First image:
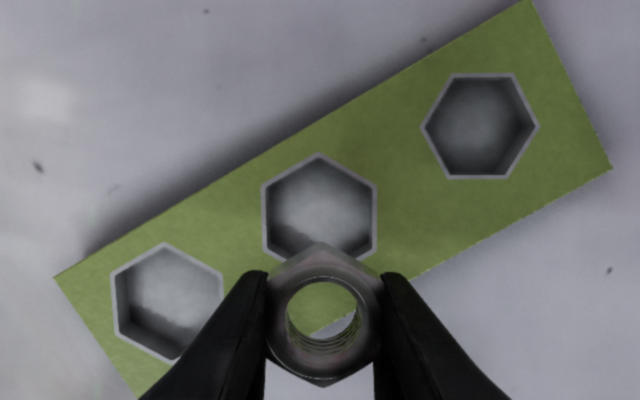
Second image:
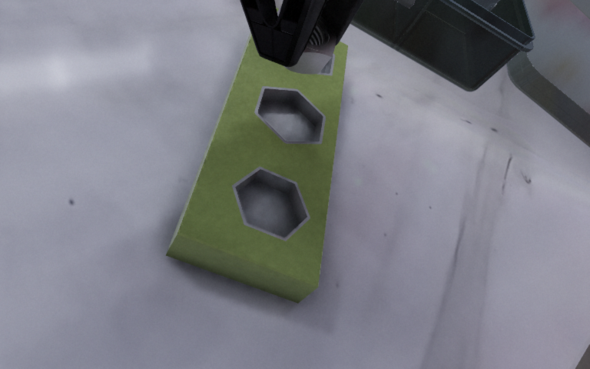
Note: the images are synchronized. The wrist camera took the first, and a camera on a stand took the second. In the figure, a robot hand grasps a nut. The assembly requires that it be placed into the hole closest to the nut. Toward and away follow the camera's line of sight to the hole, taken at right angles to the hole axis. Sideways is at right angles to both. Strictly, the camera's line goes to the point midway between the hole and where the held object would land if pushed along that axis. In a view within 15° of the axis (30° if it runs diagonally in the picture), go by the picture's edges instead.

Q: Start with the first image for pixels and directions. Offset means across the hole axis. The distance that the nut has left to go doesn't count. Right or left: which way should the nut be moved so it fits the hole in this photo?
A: left

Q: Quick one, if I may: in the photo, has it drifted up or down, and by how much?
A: Down, 13.4 mm

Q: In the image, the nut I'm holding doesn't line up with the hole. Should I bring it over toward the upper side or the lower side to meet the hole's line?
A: upper

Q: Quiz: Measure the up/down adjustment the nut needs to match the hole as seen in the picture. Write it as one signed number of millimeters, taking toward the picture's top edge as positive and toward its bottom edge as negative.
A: +13.4 mm

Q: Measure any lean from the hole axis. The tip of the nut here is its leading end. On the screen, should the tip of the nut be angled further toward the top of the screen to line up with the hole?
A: Yes

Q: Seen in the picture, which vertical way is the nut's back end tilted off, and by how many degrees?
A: Up, 5°

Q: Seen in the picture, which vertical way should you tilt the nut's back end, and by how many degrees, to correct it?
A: Down, 5°
